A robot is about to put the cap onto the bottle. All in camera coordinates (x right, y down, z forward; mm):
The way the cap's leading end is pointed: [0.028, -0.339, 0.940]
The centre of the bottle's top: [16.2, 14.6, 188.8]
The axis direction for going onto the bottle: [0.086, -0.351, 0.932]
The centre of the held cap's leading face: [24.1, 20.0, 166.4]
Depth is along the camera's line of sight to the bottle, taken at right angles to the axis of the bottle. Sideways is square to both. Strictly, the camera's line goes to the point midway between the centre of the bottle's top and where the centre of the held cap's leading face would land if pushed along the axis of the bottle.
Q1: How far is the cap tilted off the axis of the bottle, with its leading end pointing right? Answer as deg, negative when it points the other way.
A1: -3
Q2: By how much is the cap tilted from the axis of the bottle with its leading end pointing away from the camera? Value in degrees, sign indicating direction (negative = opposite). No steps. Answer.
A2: 1
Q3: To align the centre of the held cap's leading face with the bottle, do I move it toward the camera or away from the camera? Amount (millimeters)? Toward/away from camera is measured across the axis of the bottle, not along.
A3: 2 mm away
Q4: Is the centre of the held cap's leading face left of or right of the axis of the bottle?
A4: Right
